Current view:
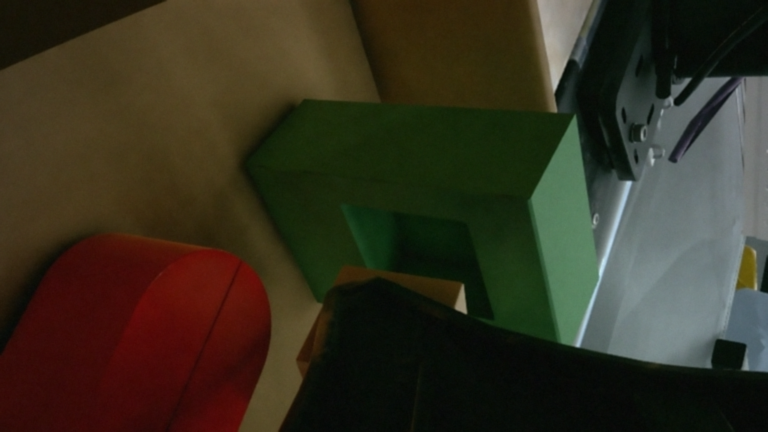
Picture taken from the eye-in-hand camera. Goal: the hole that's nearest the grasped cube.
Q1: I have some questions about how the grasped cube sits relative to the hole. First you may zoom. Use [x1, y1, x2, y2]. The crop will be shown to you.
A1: [260, 62, 630, 432]
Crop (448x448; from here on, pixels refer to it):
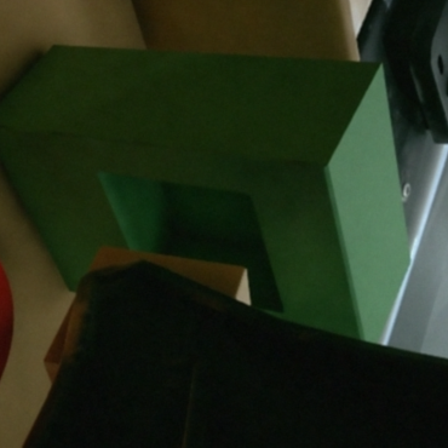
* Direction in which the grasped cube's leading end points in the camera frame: [0.32, -0.67, 0.67]
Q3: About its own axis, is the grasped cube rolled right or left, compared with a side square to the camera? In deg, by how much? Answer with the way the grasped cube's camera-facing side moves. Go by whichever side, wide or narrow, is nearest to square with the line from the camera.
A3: Left, 20.7°
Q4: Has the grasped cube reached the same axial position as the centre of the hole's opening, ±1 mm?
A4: No
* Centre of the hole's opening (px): (191, 243)
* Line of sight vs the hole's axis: 56.4°
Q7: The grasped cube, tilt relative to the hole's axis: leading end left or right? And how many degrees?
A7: Left, 7.3°
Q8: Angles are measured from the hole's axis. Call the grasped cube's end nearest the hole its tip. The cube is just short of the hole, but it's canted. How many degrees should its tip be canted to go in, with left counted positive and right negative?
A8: -7.3°
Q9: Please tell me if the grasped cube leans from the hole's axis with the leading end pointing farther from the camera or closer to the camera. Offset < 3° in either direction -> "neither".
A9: Farther
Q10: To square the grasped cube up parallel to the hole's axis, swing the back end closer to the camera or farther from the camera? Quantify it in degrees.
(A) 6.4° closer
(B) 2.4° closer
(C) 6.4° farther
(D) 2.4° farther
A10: C
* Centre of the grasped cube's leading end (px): (181, 303)
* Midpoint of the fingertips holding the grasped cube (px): (182, 329)
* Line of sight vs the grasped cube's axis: 54.1°
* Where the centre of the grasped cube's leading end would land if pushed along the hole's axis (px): (207, 260)
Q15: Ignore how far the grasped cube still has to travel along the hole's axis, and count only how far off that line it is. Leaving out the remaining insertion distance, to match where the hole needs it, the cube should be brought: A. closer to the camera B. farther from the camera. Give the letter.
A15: A
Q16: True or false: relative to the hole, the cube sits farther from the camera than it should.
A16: True
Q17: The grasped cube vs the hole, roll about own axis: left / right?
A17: Right
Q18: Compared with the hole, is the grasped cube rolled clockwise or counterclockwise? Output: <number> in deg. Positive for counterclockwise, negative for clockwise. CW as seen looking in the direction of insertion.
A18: -7.8
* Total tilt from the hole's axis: 9.7°
